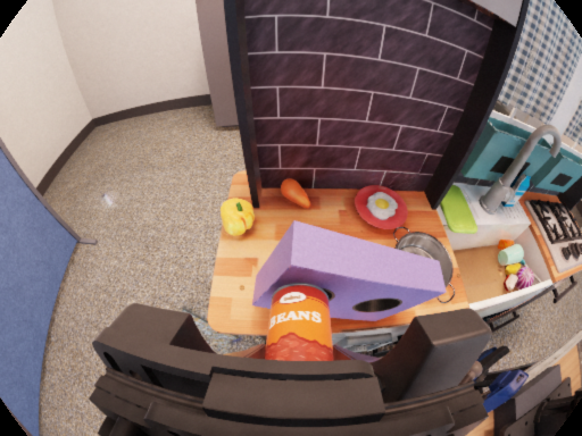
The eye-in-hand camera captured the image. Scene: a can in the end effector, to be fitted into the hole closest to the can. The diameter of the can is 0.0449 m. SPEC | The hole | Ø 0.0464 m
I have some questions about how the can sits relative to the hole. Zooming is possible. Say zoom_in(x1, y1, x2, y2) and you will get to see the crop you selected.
zoom_in(220, 250, 390, 420)
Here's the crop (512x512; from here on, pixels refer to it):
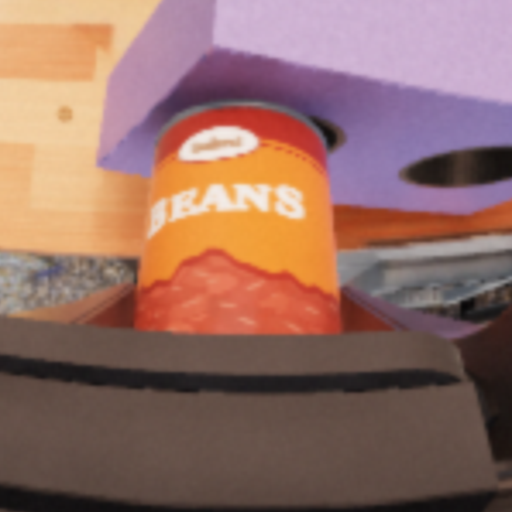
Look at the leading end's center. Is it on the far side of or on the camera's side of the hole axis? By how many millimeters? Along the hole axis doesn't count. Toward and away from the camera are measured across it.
Unclear from this view: somewhere between 18.0 mm to the camera's side and 4.0 mm to the camera's side. I'd look again from closer, or from another side.
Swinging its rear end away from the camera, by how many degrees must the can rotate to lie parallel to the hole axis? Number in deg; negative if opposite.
22.7
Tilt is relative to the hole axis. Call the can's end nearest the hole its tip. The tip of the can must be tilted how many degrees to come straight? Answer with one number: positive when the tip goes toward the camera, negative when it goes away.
+22.7°
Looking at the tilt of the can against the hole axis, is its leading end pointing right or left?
left
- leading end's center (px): [240, 156]
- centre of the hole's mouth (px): [255, 139]
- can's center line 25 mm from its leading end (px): [239, 235]
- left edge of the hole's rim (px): [173, 135]
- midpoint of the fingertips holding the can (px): [236, 300]
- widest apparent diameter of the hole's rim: 164 px
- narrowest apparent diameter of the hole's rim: 50 px
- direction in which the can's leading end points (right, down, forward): [0.04, -0.50, 0.86]
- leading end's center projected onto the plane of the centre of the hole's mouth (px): [242, 121]
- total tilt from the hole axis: 22.8°
